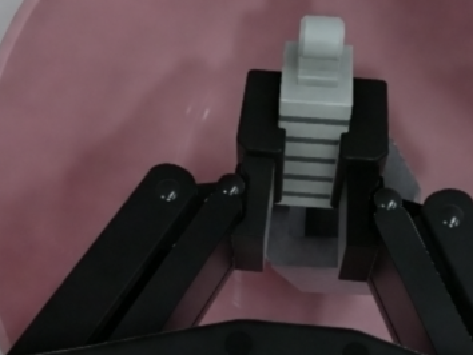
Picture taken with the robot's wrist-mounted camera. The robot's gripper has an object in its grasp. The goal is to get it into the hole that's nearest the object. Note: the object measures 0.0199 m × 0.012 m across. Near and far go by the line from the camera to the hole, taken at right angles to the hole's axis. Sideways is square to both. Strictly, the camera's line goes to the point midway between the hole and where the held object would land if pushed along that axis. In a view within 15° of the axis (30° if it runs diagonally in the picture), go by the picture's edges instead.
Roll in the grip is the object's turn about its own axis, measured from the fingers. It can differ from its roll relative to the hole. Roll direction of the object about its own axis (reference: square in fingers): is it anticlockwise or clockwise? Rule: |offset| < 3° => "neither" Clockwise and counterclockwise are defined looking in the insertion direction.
neither

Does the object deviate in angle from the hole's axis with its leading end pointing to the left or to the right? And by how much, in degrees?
left, 17.3°

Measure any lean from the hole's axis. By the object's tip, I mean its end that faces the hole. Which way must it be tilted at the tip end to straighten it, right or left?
right

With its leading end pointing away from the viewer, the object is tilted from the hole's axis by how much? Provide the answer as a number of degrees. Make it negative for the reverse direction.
-13.5

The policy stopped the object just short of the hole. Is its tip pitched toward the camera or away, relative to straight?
Its tip is pitched toward the camera.

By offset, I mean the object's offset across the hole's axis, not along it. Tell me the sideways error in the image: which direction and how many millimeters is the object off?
Left, 1.3 mm

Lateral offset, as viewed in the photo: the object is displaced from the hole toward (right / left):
Left

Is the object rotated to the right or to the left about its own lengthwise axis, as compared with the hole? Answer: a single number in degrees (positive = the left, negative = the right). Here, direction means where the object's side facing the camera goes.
-1.3

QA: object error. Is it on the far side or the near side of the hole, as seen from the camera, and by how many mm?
Far side, 3.9 mm

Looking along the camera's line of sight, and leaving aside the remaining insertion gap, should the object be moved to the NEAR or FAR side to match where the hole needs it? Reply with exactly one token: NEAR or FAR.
NEAR

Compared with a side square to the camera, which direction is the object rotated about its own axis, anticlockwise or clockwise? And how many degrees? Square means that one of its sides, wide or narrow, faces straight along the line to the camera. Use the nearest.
anticlockwise, 2.7°
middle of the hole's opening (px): (323, 185)
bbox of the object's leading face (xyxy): [274, 124, 337, 209]
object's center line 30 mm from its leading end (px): (318, 63)
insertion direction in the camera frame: [0.18, 0.31, 0.93]
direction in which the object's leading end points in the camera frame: [-0.02, 0.61, 0.80]
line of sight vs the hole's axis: 15.6°
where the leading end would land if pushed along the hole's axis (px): (310, 171)
